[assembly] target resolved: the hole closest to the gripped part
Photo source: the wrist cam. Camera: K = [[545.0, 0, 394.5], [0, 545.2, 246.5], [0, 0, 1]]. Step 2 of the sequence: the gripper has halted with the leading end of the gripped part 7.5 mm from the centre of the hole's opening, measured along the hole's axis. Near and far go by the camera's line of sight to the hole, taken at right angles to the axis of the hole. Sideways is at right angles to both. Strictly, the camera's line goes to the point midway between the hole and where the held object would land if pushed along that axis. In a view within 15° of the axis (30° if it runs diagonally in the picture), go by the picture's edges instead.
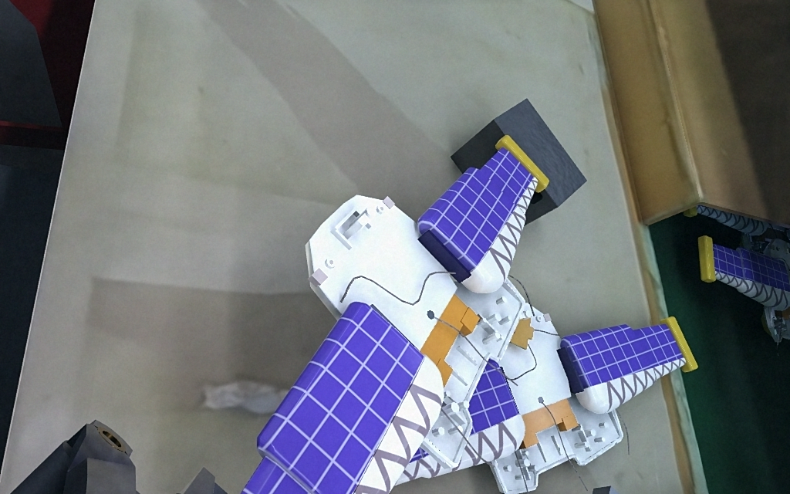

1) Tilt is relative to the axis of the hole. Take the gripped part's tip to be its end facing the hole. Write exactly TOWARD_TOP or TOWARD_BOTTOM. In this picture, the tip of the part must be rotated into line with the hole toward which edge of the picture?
TOWARD_BOTTOM
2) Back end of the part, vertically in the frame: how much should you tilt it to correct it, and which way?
10°, up
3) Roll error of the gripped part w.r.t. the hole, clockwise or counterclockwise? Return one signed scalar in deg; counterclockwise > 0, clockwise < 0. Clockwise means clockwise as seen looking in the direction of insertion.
1
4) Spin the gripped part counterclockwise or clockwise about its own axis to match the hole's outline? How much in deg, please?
1 deg clockwise
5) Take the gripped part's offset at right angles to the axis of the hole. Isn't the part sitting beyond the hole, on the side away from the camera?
No
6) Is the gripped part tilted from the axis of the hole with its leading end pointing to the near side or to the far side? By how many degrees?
12 deg to the far side
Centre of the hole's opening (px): [518, 175]
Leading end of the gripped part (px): [524, 160]
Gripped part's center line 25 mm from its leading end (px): [513, 178]
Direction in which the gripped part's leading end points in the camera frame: [0.43, -0.53, 0.73]
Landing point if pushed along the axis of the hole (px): [530, 155]
